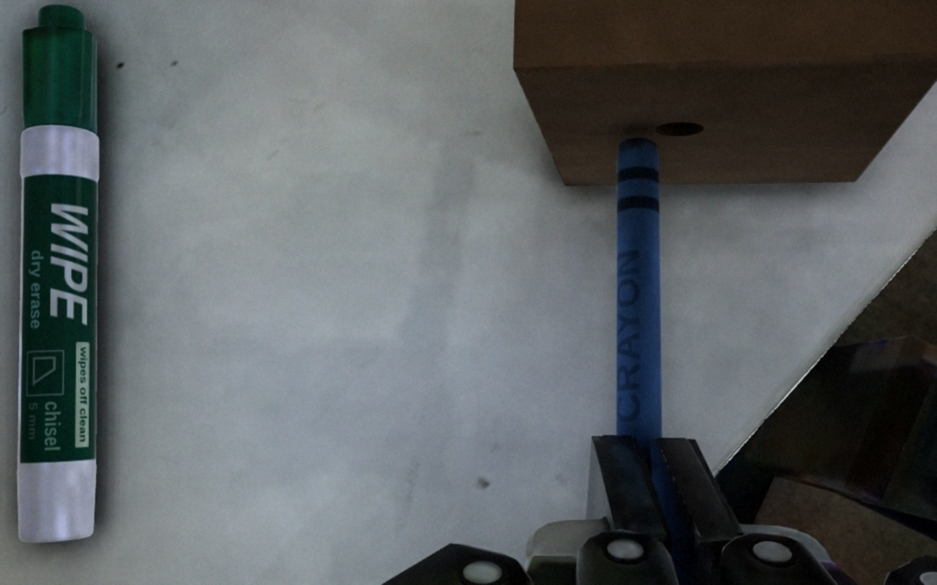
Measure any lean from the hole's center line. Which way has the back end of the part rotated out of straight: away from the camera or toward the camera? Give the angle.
Toward the camera, 9.8°
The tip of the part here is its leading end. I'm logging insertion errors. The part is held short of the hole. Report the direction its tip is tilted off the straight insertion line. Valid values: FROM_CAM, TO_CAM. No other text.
FROM_CAM
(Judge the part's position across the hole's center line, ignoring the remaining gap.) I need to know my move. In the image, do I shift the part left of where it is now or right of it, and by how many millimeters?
Right of it, 8 mm
